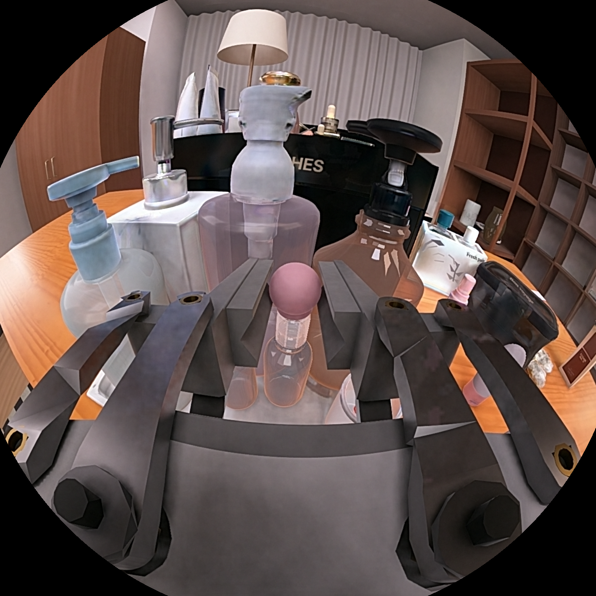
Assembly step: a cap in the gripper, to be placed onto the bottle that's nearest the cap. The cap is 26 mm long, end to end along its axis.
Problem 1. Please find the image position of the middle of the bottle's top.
(294, 311)
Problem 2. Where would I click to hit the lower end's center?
(294, 305)
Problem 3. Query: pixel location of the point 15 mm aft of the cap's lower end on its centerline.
(295, 285)
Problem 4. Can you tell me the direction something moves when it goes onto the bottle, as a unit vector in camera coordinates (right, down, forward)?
[-0.11, 0.77, 0.63]
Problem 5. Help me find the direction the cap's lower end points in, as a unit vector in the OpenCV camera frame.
[-0.03, 0.66, 0.75]
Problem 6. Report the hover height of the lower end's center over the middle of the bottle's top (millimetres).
2.0
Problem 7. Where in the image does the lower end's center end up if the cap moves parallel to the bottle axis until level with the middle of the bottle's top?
(294, 308)
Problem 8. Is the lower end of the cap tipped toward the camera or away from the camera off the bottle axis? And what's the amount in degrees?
10° away
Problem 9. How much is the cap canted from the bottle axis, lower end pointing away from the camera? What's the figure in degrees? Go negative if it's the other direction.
10
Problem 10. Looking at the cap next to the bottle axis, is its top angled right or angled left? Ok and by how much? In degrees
4° left
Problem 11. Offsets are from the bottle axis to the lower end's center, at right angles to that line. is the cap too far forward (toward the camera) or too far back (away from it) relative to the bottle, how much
too far back, 2.3 mm
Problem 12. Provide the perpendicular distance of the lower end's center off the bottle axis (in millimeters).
2.3
